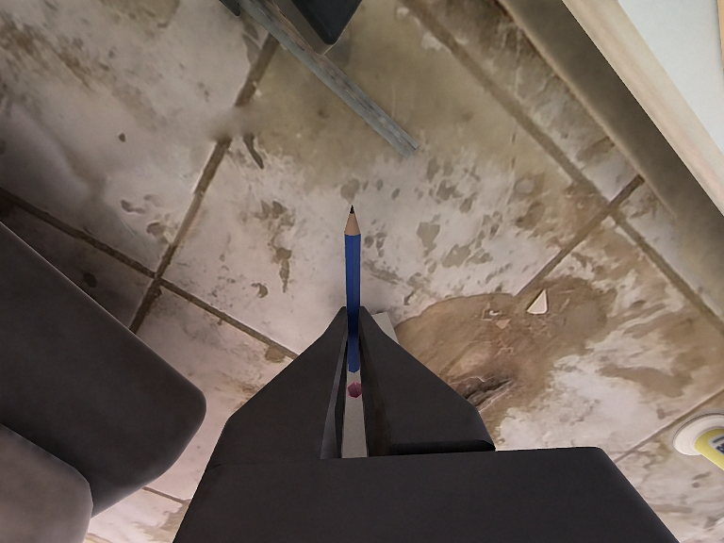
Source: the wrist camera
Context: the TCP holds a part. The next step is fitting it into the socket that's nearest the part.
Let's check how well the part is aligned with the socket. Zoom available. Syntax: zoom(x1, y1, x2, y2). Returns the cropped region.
zoom(290, 340, 410, 460)
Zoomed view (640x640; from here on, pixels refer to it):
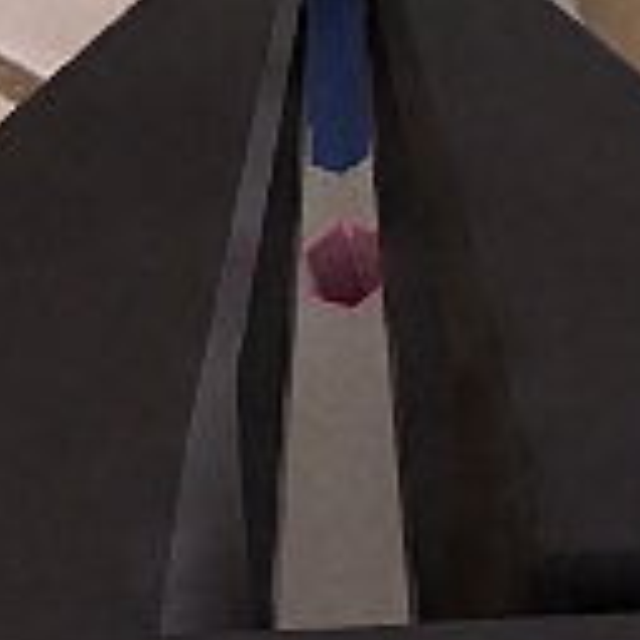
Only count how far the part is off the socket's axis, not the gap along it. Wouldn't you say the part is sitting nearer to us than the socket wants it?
Yes
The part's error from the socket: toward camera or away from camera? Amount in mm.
Toward camera, 7.8 mm.
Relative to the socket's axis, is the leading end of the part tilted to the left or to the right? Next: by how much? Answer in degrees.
10.0° left
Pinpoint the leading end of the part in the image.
[337, 146]
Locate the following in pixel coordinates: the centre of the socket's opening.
[347, 264]
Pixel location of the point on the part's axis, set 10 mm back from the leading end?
[337, 84]
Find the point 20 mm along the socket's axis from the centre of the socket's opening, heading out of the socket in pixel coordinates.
[320, 175]
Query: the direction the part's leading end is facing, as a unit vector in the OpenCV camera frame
[-0.01, 0.87, 0.50]
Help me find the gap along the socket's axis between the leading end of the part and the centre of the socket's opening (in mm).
35.2
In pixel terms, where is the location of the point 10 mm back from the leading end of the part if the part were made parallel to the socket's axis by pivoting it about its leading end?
[321, 90]
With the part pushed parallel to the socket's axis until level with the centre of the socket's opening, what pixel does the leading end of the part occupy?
[385, 312]
